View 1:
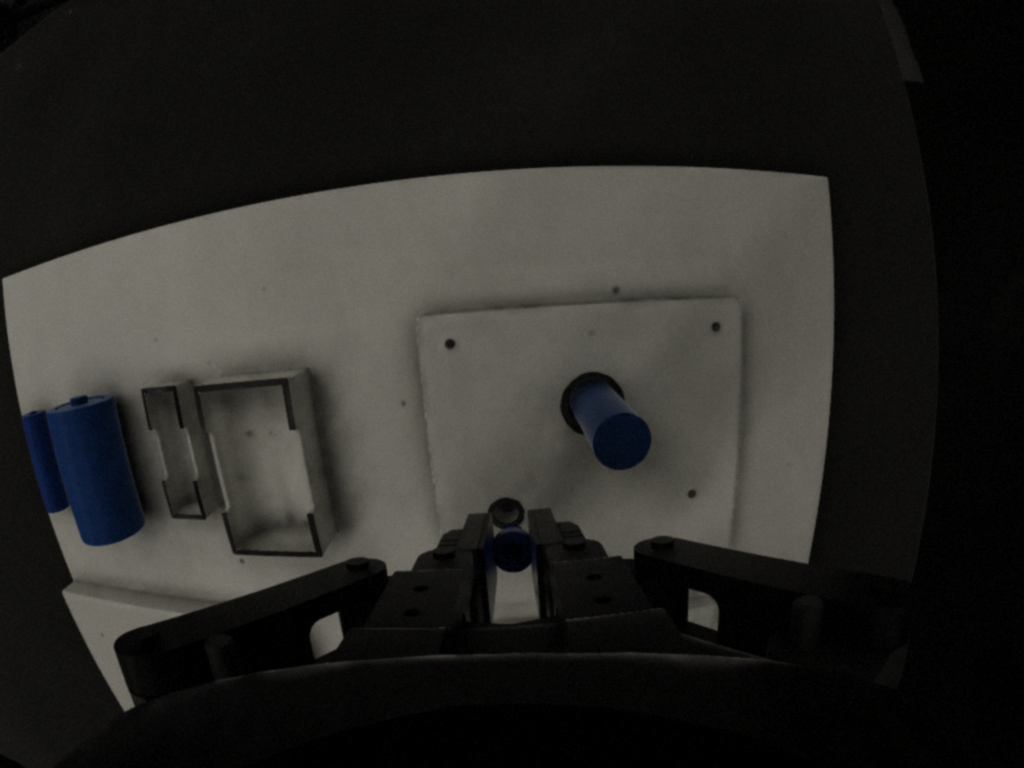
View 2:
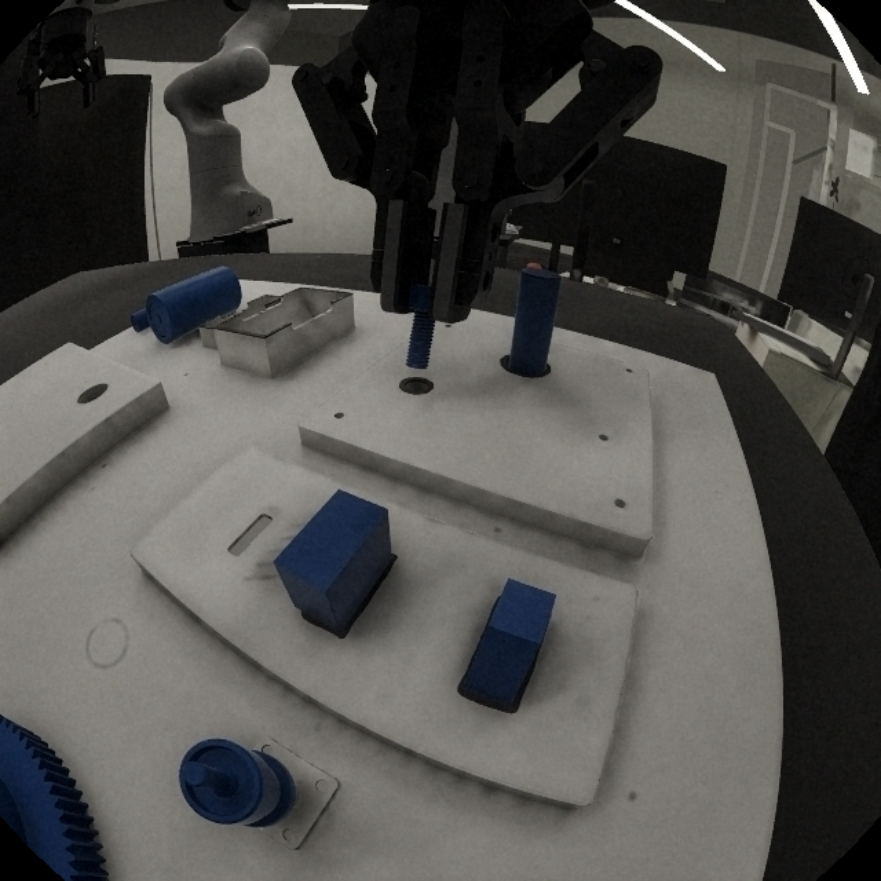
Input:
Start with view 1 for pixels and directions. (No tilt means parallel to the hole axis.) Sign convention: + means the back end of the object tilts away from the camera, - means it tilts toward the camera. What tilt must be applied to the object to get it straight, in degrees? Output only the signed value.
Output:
+18
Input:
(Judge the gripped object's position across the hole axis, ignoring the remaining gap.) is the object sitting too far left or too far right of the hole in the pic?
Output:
too far right
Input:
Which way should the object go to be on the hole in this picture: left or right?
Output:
left
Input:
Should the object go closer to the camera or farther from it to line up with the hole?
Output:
Closer
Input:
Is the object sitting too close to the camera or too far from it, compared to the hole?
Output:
Too far
